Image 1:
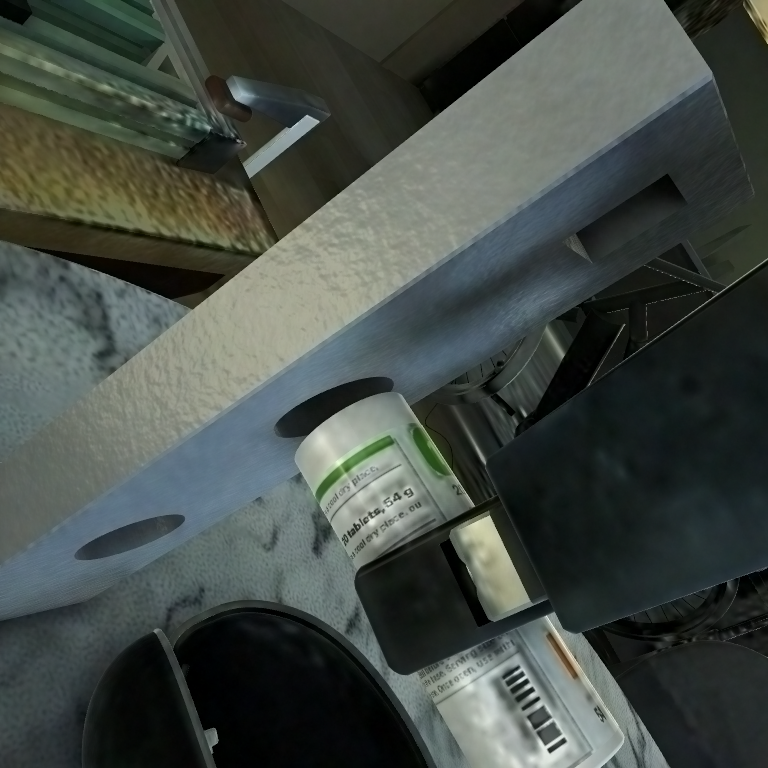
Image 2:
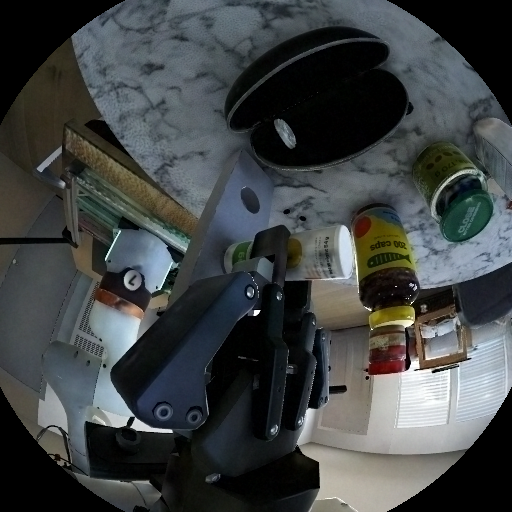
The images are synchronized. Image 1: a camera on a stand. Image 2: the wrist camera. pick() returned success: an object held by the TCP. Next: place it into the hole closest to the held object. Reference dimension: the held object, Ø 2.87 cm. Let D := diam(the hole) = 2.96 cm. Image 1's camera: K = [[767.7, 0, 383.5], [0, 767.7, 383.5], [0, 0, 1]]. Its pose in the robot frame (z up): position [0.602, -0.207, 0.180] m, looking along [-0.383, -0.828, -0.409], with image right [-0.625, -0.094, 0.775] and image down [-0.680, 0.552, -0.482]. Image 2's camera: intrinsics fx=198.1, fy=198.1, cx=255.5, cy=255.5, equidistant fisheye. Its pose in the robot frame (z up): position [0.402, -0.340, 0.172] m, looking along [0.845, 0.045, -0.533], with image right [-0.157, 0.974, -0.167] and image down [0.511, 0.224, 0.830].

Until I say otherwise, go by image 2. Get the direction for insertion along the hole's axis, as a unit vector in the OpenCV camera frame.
[-0.78, 0.22, 0.59]
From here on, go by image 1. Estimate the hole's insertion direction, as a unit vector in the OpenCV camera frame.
[-0.39, -0.87, 0.28]
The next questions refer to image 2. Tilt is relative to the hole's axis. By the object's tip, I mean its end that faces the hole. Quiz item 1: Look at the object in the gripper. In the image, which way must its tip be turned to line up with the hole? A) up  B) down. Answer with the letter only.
B
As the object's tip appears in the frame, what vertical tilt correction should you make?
Tip tilted down
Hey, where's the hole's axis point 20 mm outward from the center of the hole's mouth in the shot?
(254, 258)
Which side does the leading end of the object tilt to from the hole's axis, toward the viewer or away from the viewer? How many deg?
6° away
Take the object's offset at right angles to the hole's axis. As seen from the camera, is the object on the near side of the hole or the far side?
near
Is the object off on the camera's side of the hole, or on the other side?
the camera's side
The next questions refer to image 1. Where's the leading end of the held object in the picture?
(349, 430)
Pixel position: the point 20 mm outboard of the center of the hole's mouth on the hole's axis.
(368, 488)
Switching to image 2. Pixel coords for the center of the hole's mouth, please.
(234, 263)
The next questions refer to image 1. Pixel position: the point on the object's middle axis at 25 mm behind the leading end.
(407, 523)
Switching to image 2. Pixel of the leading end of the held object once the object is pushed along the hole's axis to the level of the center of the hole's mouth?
(233, 263)
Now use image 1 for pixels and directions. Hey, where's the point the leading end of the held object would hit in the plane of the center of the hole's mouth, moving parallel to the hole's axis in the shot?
(340, 407)
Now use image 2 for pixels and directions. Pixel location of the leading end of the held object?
(238, 262)
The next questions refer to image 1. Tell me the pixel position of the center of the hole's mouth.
(334, 408)
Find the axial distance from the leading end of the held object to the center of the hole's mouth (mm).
5.9
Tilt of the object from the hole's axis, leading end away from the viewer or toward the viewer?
Away
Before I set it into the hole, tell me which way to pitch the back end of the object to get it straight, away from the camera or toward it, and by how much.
Away from the camera by 5°
